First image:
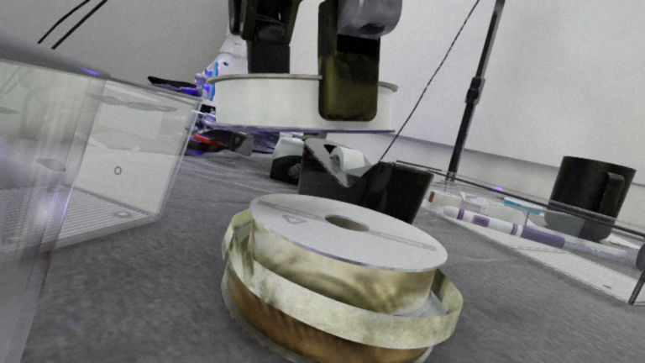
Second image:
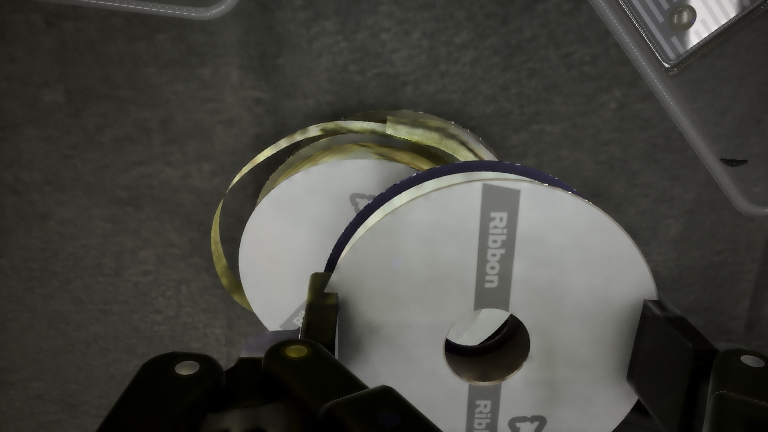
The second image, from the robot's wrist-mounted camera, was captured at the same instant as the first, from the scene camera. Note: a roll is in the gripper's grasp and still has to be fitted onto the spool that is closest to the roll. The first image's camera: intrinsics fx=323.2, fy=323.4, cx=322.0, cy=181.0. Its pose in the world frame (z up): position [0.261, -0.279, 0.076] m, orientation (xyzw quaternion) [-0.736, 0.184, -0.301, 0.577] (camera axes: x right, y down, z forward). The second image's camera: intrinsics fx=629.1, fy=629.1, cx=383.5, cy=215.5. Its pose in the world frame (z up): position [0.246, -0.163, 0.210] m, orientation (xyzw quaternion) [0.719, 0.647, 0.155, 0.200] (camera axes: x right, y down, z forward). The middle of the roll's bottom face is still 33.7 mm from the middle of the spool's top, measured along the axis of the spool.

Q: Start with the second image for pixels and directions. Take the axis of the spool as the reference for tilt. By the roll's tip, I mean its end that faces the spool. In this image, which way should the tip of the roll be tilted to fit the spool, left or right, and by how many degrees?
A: Right, 4 degrees
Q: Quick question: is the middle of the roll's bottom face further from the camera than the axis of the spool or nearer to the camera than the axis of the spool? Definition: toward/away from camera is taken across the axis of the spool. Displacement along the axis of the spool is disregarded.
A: Nearer
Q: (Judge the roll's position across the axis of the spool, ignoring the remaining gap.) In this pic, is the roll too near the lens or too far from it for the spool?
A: Too near
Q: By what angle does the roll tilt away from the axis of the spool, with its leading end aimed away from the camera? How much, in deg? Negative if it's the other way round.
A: 11
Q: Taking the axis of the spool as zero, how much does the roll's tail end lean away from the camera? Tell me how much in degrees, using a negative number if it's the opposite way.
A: -11
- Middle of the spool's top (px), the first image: [347, 222]
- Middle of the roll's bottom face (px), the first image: [304, 128]
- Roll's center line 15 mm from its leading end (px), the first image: [305, 95]
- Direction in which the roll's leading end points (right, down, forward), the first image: [-0.04, 0.98, 0.20]
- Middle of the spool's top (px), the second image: [365, 275]
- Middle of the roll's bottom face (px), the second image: [472, 310]
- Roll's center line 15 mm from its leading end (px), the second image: [483, 338]
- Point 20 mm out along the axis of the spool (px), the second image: [360, 313]
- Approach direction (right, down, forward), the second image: [0.04, -0.49, 0.87]
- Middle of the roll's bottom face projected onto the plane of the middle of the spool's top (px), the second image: [463, 244]
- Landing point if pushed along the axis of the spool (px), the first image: [288, 198]
